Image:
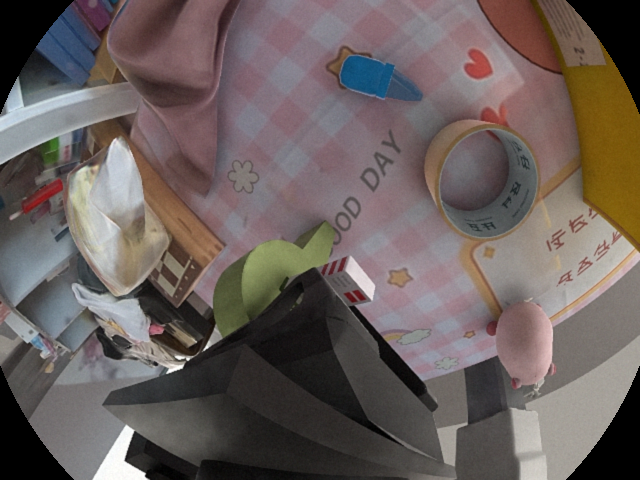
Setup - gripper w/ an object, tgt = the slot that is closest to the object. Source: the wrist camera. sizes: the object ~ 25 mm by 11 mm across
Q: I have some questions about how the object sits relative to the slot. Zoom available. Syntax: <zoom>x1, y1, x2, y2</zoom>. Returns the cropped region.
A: <zoom>240, 230, 390, 380</zoom>
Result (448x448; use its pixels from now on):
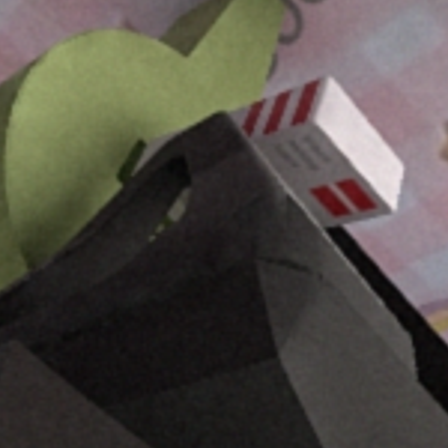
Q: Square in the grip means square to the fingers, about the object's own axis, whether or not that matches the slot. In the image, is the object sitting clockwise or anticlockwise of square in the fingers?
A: anticlockwise
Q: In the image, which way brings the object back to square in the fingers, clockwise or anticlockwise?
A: clockwise
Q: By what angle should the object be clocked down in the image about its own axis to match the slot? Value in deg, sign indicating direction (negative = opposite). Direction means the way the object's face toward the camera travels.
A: -5
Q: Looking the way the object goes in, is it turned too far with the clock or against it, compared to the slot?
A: Against it
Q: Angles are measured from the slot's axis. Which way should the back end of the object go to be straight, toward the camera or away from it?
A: Away from the camera, by 6°.
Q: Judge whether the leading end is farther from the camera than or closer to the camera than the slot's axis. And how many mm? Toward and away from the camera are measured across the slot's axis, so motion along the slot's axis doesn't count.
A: closer, 0.4 mm
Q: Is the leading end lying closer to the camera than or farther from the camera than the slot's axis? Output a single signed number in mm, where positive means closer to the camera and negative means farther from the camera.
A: 0.4
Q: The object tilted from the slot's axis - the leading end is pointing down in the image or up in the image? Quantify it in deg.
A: up, 5 degrees
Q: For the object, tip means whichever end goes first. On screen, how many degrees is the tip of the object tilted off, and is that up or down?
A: 5°, up
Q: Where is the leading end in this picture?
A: [178, 197]
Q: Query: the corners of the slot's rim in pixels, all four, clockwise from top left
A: [139, 136], [218, 221], [201, 264], [115, 177]
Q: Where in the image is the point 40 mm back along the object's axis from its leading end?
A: [335, 154]
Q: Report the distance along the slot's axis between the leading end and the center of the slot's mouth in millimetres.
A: 2.8 mm
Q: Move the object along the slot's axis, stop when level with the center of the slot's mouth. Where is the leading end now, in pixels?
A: [169, 201]
